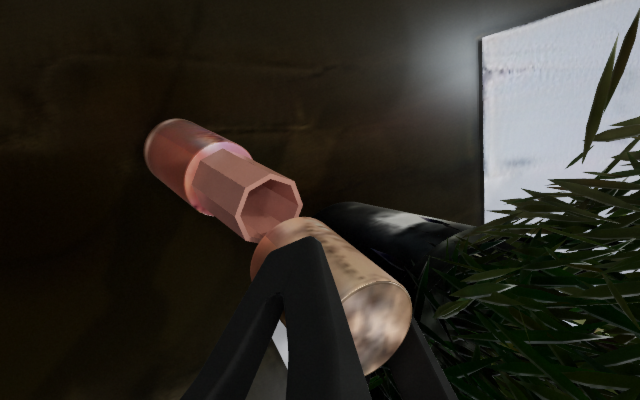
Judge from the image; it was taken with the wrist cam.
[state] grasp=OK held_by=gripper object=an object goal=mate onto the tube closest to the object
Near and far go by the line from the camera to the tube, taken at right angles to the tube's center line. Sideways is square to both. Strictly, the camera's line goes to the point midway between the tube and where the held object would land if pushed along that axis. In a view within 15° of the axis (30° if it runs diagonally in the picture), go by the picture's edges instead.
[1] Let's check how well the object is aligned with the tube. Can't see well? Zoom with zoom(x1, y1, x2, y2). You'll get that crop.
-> zoom(210, 140, 450, 380)
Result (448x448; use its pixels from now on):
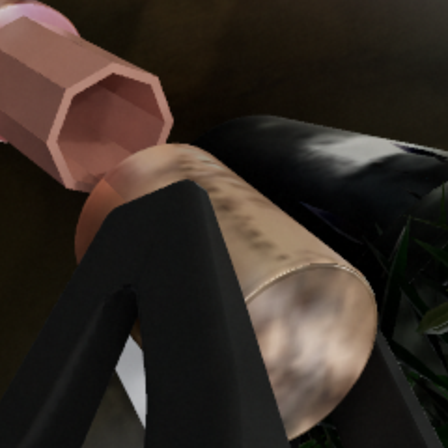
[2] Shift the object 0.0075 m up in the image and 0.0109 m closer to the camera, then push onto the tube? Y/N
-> No. Swing the object's tail end 5° up in the image, pivoting on its leading end. Then make that move, and push it straight on.
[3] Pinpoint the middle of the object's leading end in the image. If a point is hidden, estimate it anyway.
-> (155, 223)
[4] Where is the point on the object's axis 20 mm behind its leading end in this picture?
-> (225, 292)
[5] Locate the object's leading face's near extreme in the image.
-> (94, 183)
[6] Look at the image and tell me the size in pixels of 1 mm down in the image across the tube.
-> 6.9
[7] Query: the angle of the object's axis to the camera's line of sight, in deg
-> 40
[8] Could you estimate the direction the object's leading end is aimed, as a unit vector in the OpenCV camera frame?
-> [-0.50, -0.36, 0.79]
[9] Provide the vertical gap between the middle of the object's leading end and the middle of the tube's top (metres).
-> 0.0067
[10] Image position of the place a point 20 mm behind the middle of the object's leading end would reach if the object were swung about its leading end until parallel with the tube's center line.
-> (233, 280)
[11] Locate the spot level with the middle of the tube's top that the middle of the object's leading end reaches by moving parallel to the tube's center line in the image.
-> (132, 206)
